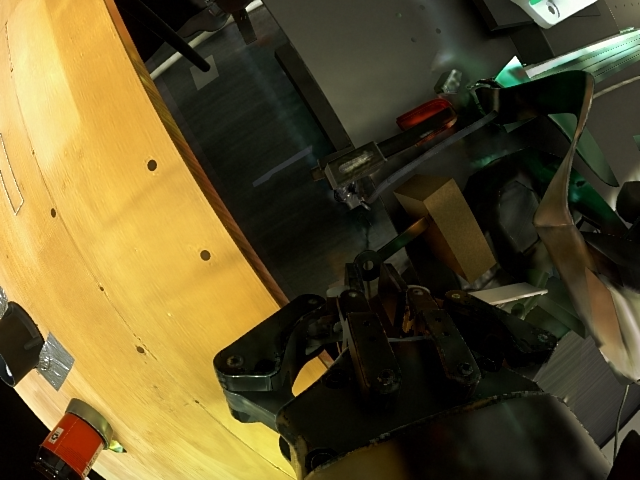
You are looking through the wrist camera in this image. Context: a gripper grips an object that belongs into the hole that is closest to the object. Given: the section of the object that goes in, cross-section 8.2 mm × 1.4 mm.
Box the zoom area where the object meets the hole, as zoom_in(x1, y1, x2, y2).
zoom_in(360, 180, 460, 280)
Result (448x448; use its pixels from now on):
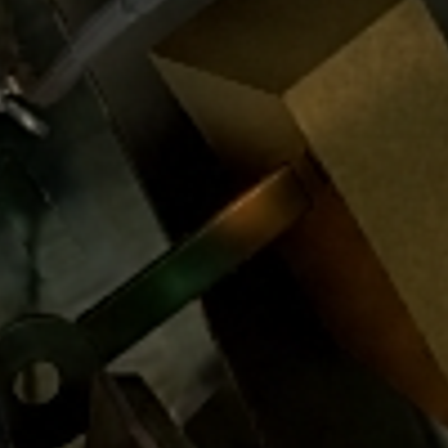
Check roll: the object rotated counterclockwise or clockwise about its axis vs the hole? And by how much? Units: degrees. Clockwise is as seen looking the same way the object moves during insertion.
Unclear from this view: probably between 23 degrees clockwise and 12 degrees counterclockwise. I'd look again from closer, or from another side.
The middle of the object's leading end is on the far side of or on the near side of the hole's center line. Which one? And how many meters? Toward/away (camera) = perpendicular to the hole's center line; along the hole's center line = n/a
Unclear from this view: somewhere between 0.0000 m and 0.0120 m to the far side. I'd look again from closer, or from another side.
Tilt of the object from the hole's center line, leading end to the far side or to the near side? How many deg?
0 degrees
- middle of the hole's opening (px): [316, 168]
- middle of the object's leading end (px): [302, 183]
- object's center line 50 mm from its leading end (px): [10, 406]
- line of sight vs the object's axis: 78 degrees
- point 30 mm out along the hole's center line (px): [139, 304]
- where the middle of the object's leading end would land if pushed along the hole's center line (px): [313, 174]
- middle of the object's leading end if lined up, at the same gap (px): [305, 177]
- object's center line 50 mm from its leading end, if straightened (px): [9, 404]
